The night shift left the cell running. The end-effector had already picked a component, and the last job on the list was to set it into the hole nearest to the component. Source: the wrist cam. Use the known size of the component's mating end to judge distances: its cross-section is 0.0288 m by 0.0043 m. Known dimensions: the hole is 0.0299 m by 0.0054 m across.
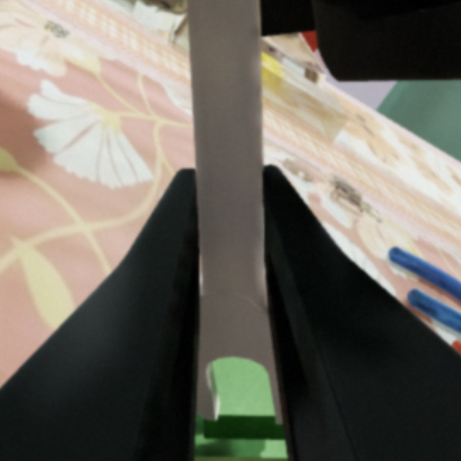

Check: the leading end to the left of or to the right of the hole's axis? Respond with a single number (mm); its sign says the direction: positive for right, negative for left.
-8
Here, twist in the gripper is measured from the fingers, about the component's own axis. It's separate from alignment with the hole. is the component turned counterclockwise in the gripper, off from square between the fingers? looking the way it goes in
no
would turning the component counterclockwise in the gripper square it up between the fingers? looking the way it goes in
yes
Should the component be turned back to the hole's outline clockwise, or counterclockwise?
counterclockwise
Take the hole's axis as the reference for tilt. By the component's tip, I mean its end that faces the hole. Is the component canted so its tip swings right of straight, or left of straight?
Right
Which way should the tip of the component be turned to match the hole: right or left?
Left
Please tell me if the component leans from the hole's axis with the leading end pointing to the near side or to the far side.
far side
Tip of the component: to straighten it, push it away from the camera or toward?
Toward
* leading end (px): (239, 414)
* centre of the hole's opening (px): (276, 427)
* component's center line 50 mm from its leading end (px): (227, 200)
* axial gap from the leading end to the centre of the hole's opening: 2 mm
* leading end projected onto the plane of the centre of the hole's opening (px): (239, 424)
